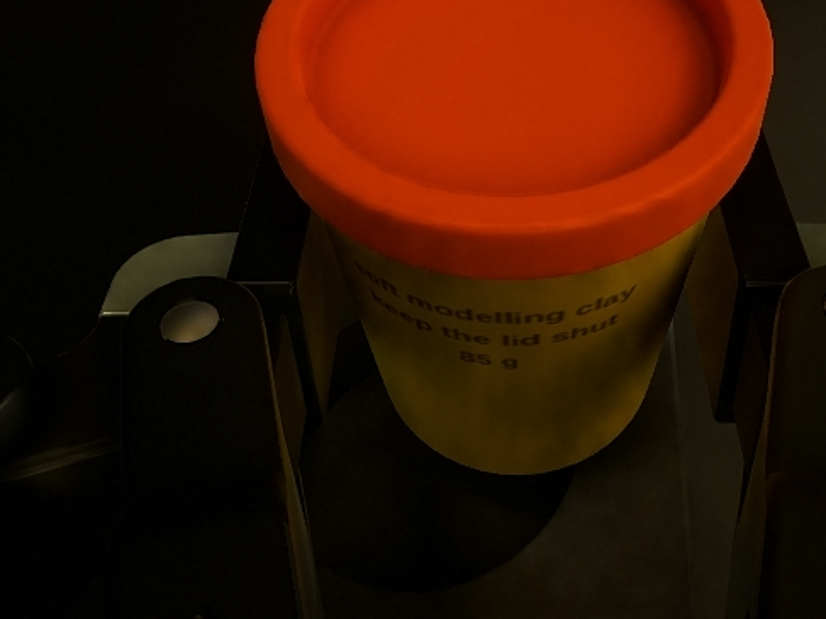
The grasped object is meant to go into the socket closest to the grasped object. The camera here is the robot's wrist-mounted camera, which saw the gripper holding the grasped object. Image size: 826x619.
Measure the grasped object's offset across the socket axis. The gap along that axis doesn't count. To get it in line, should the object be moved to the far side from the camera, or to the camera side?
To the camera side, 6.6 mm.

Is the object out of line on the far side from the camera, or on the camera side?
On the far side from the camera, 6.6 mm.

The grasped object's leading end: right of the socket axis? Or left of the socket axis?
Right

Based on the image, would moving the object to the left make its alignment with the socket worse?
No

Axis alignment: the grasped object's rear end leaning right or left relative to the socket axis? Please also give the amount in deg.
Right, 4°

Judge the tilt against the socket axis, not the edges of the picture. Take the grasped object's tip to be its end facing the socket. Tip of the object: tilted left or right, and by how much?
Left by 4°

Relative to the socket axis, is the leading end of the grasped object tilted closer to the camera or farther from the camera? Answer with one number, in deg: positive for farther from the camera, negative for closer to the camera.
2

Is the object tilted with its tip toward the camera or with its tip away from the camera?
It's tilted 2° with its tip away from the camera.
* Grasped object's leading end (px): [515, 347]
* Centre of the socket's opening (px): [422, 430]
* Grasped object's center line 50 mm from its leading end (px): [510, 60]
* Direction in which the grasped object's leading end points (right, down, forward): [0.05, 0.66, 0.75]
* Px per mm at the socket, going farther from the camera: 6.5
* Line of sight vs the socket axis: 32°
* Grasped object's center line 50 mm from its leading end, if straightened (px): [474, 57]
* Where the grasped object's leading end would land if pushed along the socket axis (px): [518, 367]
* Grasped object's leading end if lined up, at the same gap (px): [417, 411]
